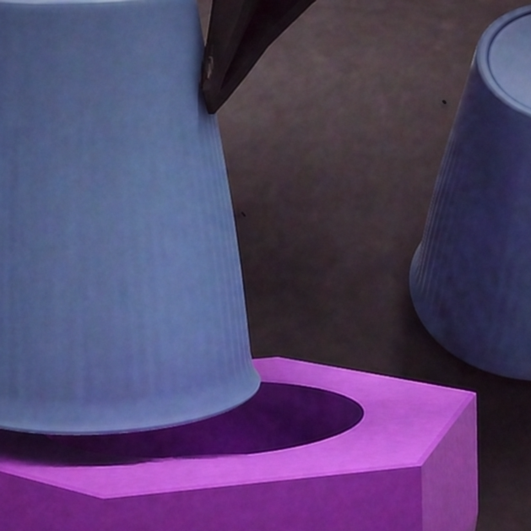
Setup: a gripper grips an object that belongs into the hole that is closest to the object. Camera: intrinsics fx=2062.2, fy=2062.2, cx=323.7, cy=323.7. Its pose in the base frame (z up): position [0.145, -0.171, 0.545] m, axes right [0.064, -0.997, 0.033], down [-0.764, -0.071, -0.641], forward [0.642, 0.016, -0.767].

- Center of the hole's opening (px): (202, 416)
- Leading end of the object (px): (105, 390)
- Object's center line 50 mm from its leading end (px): (97, 209)
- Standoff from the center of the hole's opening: 10.3 mm
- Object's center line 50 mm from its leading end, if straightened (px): (96, 208)
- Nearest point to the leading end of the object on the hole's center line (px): (201, 380)
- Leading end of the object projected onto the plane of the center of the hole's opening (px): (107, 427)
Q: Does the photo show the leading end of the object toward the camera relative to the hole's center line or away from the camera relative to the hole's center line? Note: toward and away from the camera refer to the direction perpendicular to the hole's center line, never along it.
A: Toward
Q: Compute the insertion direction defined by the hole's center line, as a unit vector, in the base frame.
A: [-0.62, -0.09, -0.78]
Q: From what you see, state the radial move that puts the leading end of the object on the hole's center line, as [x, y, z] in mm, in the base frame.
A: [9.2, -25.1, -4.3]
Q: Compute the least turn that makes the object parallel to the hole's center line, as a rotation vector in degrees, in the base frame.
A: [-1, 3, 0]
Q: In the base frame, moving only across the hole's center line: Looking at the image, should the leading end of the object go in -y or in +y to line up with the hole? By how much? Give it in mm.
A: -y, 25.1 mm
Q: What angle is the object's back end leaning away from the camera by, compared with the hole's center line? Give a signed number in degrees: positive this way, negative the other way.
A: -3
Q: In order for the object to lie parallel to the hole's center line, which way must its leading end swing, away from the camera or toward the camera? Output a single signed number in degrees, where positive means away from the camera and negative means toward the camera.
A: -3
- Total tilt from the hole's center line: 3°
